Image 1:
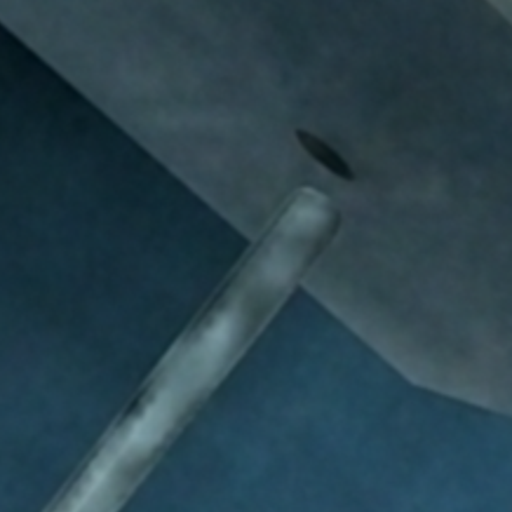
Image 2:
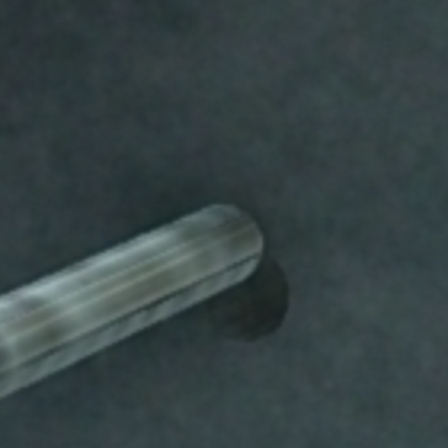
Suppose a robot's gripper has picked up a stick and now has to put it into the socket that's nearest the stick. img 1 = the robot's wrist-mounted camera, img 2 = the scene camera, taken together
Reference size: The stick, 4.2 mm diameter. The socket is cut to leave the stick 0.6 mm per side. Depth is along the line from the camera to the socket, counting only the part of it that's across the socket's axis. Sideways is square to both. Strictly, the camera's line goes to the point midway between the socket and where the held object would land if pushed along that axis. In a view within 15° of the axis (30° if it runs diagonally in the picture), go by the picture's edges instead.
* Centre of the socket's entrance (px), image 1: [324, 155]
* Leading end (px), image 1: [325, 199]
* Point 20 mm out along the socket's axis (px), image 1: [141, 375]
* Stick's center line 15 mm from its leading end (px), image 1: [188, 374]
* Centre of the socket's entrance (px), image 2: [242, 293]
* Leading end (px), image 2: [231, 240]
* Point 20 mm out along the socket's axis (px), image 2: [102, 359]
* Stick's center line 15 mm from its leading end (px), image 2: [135, 284]
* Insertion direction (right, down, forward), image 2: [0.26, -0.28, 0.92]
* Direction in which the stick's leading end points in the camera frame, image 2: [0.23, -0.27, 0.93]
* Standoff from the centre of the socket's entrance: 3 mm
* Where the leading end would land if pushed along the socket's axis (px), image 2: [249, 232]
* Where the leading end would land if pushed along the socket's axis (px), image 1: [353, 166]
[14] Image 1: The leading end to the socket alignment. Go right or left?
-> Left
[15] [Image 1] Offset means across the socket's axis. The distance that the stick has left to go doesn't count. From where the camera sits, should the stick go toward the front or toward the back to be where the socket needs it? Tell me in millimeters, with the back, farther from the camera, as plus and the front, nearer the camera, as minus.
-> +3 mm
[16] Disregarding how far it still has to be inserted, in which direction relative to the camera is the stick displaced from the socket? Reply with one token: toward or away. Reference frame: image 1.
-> toward
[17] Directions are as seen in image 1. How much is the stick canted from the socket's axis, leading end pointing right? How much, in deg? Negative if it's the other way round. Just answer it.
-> -2.0
